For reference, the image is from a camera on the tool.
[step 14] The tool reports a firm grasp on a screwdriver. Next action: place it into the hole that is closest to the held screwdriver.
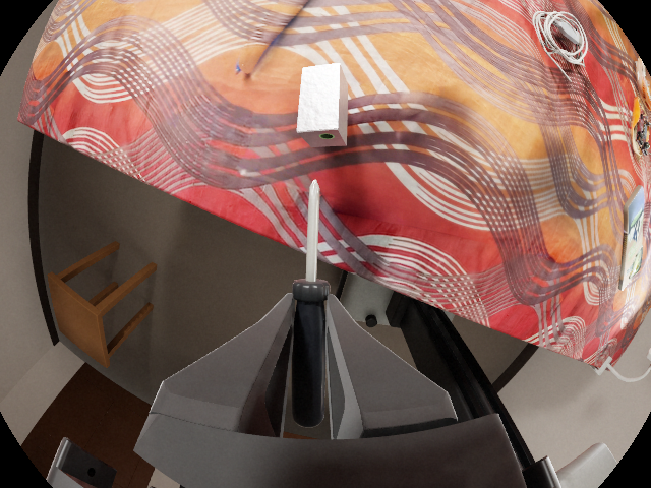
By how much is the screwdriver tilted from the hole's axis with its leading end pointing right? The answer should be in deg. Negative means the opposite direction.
0

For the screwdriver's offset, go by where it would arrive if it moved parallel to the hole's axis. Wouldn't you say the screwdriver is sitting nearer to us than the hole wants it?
Yes

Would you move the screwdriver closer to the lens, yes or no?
No

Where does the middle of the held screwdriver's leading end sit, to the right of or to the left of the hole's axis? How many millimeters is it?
Left, 4.3 mm

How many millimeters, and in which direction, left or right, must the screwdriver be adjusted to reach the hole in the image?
4.3 mm, right

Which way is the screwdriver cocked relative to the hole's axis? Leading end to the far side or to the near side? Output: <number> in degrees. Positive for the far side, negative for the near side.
0
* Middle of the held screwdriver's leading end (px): (315, 179)
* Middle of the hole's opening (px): (326, 136)
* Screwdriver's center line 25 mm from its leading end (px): (312, 235)
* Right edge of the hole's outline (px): (332, 136)
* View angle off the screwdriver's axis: 78°
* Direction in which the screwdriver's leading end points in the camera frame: [0.04, -1.00, -0.04]
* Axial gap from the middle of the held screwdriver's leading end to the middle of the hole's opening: 22.7 mm
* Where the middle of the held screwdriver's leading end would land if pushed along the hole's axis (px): (317, 133)
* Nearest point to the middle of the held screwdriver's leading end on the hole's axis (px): (324, 182)
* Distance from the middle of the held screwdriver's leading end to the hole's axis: 5.7 mm
